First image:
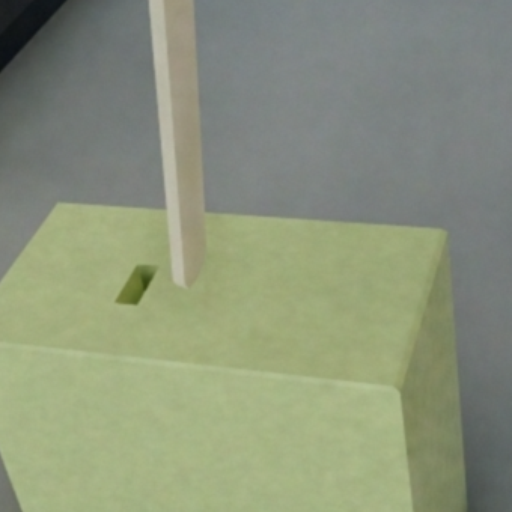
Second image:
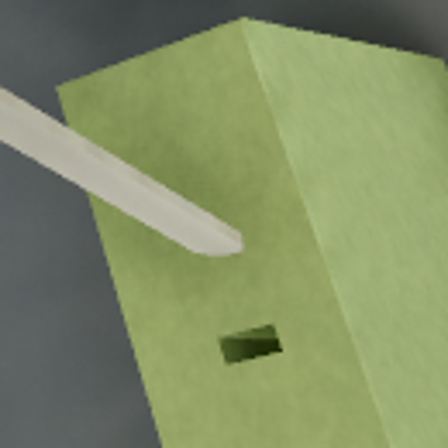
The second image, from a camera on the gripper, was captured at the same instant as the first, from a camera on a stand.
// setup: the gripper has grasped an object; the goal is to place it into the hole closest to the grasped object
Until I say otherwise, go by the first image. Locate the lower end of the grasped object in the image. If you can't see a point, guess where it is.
(190, 278)

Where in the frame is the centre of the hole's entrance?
(137, 284)

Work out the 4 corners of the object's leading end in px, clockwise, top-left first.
(194, 260), (205, 264), (187, 295), (175, 291)

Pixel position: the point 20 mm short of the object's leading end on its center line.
(181, 148)

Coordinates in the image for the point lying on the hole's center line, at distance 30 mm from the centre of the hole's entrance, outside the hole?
(79, 62)

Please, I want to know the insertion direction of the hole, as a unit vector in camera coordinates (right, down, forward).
[0.14, 0.82, 0.56]

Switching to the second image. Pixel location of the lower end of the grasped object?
(227, 248)

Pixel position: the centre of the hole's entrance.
(249, 344)

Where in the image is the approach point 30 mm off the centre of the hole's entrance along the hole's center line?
(93, 339)

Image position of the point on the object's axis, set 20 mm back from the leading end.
(140, 196)

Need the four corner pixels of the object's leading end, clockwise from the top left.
(206, 244), (247, 239), (249, 252), (207, 257)

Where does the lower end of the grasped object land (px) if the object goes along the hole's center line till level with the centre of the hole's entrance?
(252, 250)

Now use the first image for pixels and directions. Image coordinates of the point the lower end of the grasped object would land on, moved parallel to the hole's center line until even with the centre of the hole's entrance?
(199, 313)

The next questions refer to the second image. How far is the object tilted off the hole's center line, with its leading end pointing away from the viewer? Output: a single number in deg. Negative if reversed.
5.4

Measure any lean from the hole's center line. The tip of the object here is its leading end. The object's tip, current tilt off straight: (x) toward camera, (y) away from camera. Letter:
y

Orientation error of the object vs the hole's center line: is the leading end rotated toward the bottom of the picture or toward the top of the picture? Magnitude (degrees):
12.9° down

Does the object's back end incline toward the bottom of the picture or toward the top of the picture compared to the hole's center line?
Up

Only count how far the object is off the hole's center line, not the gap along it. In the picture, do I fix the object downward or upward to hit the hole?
Fix it downward in the picture.

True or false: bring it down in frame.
True

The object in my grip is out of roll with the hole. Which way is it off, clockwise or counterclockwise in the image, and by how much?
Clockwise, by 5.9°.
